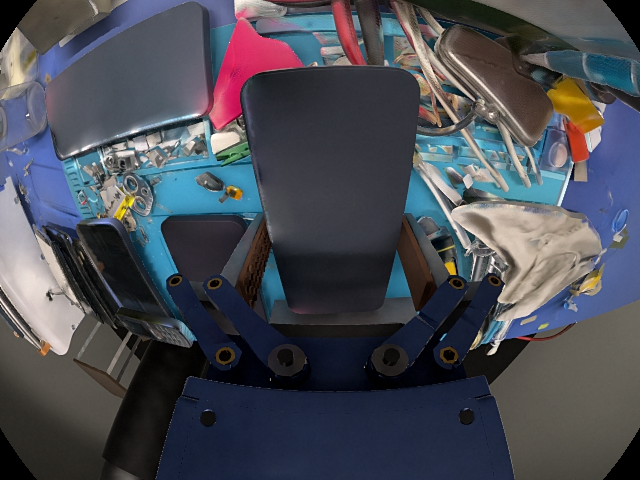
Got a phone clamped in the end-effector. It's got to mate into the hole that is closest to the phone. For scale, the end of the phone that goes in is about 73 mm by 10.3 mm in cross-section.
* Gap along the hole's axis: 4.9 mm
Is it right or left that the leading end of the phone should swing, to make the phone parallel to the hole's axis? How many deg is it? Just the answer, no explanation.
Right, 1°
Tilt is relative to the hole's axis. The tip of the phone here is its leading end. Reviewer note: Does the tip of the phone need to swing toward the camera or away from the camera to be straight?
The tip needs to swing 9° toward the camera.
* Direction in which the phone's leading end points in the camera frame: [0.06, 0.73, 0.68]
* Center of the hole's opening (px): (354, 331)
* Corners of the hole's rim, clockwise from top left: (303, 324), (402, 321), (405, 336), (302, 340)
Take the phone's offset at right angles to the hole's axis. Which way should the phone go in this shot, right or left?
It should go right.
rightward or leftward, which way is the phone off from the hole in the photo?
leftward
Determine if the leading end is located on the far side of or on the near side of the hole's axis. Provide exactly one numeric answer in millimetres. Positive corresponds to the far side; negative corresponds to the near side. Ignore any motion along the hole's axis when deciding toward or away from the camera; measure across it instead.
19.2
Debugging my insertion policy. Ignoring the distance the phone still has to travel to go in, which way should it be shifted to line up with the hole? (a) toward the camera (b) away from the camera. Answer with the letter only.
a
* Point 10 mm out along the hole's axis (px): (354, 323)
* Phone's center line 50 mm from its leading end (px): (335, 267)
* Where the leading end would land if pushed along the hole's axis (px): (336, 312)
